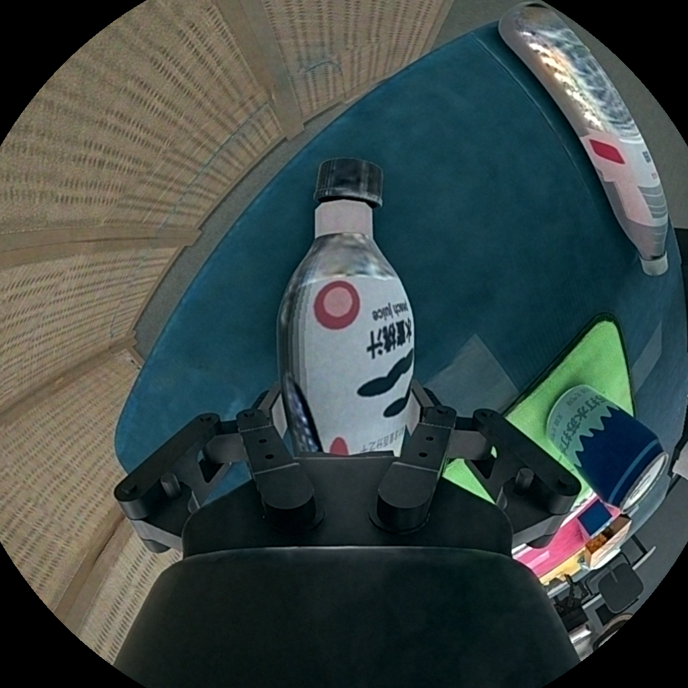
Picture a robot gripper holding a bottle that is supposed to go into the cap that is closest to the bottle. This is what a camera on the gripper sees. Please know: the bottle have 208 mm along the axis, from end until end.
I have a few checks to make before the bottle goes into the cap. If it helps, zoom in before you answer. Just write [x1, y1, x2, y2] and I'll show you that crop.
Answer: [230, 160, 460, 390]
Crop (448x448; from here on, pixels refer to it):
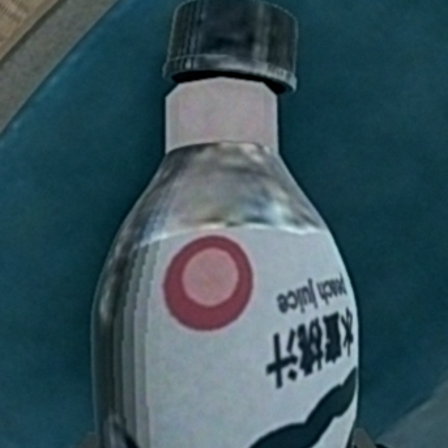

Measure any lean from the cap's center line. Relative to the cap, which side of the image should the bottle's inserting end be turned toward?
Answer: Right

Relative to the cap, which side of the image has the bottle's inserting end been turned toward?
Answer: Left

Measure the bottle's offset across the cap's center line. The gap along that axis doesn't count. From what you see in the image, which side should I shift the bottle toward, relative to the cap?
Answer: The right

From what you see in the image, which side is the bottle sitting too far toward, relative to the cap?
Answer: The left

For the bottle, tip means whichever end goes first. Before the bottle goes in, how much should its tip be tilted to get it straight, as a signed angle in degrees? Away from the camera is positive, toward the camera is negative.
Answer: -8°

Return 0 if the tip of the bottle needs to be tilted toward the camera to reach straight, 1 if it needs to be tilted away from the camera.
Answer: 0

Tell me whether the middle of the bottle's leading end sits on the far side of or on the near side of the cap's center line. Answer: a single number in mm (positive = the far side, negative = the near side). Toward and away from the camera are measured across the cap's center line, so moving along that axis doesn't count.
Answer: +1.5

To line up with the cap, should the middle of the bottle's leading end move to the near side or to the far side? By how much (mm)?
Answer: near side, 1.5 mm

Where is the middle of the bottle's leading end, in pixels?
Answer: (221, 95)

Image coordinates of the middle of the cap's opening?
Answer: (228, 83)

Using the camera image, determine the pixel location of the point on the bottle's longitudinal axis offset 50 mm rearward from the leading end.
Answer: (224, 288)

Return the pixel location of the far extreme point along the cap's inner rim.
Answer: (227, 94)

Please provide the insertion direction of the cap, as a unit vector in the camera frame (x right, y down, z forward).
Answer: [0.11, -0.95, -0.30]

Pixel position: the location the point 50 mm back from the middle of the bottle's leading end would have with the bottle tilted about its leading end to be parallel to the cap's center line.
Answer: (201, 284)
